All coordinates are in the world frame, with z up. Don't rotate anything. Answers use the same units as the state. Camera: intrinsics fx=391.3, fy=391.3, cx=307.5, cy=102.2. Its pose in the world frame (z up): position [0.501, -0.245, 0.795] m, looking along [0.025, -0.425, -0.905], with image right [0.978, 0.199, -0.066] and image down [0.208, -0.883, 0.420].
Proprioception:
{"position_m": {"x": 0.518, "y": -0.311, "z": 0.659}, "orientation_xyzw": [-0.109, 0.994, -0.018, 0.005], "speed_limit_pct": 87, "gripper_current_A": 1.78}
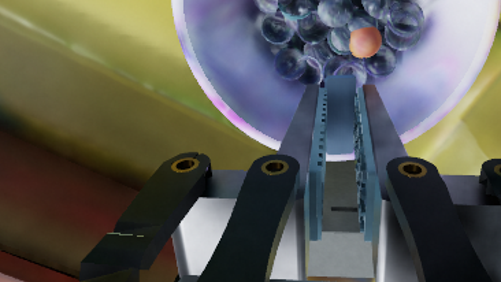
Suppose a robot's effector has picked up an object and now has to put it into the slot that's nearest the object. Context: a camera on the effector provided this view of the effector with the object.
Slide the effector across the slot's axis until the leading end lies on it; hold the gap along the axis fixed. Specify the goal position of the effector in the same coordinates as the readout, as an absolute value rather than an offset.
{"x": 0.521, "y": -0.310, "z": 0.652}

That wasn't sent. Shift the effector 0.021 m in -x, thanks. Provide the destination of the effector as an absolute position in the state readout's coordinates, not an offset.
{"x": 0.497, "y": -0.311, "z": 0.659}

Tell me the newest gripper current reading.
1.78 A
